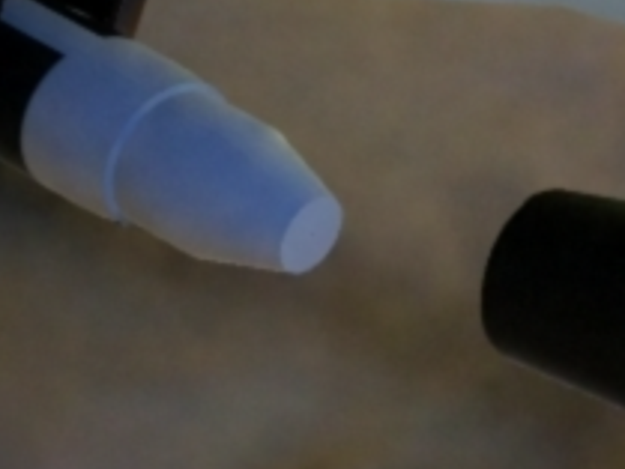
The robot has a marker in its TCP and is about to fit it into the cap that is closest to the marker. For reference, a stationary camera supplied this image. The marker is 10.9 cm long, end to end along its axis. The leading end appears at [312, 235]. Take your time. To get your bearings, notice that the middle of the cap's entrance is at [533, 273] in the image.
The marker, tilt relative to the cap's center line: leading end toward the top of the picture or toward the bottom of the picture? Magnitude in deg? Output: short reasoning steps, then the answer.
Leading end at [312, 235]
30 mm back along its center line: [84, 109]
If it were straight, that would be at [83, 164]
The difference has a component of 52.9 px toward the top of the picture
At about 9.97 px/mm, that's 52.9 / 9.97 = 5.3 mm
Its tail end leans asin(5.3 / 30) = 10° that way, so its leading end points toward the bottom of the picture
Answer: Down, 10 degrees
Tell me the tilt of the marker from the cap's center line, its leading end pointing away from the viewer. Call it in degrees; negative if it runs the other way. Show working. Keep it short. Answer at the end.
Leading end at [312, 235]
30 mm back along its center line: [84, 109]
If it were straight, that would be at [83, 164]
The difference has a component of 22.9 px toward the viewer
At about 8.0 px/mm, that's 22.9 / 8.0 = 2.9 mm
Its tail end leans asin(2.9 / 30) = 6° that way, so its leading end points away from the viewer
Answer: +6
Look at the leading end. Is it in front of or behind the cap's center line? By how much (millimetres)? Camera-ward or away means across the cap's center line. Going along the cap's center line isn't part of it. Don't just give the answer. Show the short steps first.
Leading end at [312, 235], cap at [533, 273]
Gap along the axis ≈ 23.2 mm
Pushed straight in, it lands at [515, 297]
Its miss has a component of 9.9 px toward the viewer
Scale that way ≈ 5.97 px/mm
Offset = 9.9 / 5.97 = 1.7 mm
Answer: In front, 1.7 mm
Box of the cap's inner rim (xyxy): [482, 194, 579, 352]
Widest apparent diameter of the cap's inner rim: 163 px
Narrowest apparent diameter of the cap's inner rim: 86 px
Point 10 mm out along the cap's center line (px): [443, 246]
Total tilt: 12 degrees
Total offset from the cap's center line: 3.0 mm
